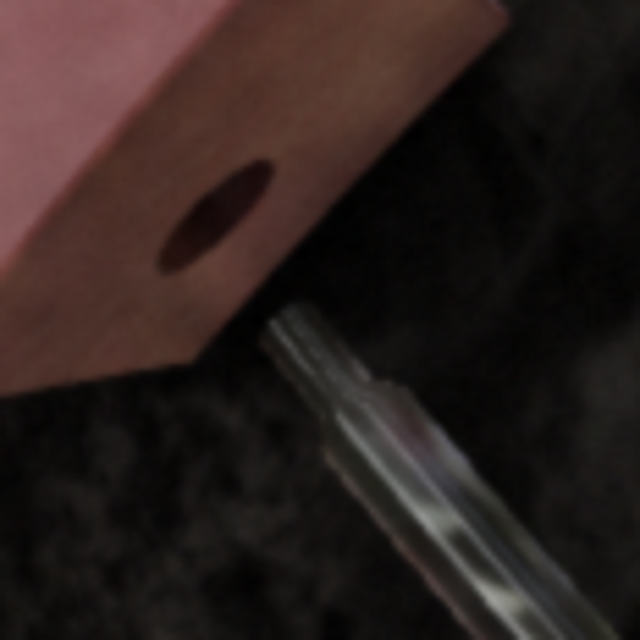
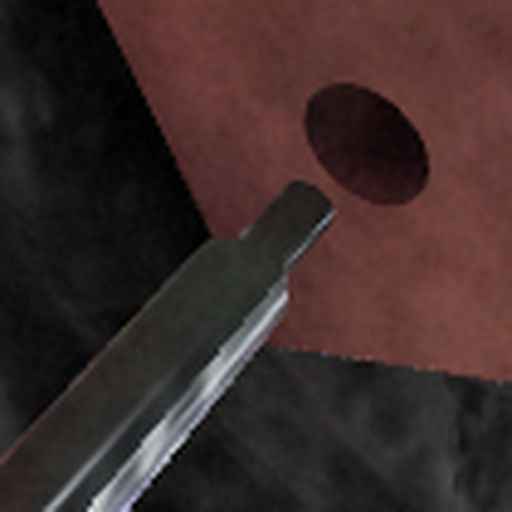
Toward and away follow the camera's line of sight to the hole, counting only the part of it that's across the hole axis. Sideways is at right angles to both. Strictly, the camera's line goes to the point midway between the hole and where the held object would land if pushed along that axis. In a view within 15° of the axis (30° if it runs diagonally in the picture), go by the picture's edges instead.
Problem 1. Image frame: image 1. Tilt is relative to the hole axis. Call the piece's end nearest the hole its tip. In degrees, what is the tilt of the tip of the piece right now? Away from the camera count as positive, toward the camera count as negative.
+6°

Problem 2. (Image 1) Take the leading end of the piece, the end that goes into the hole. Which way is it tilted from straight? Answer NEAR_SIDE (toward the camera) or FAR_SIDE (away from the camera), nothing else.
FAR_SIDE

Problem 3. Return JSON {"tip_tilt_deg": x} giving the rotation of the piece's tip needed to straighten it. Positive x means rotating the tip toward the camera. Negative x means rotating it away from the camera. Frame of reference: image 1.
{"tip_tilt_deg": 6}

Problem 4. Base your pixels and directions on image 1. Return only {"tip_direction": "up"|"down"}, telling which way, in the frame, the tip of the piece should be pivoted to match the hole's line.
{"tip_direction": "down"}

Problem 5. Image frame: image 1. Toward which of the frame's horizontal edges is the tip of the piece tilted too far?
Toward the top edge

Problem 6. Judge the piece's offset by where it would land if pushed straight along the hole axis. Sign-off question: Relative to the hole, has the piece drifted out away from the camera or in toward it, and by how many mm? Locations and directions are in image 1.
In toward the camera, 1.7 mm

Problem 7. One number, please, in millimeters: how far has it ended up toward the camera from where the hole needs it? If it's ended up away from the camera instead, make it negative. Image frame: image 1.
+1.7 mm

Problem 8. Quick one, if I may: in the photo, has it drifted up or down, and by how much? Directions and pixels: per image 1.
Down, 2.0 mm

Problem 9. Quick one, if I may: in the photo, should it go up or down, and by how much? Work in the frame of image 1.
Up, 2.0 mm
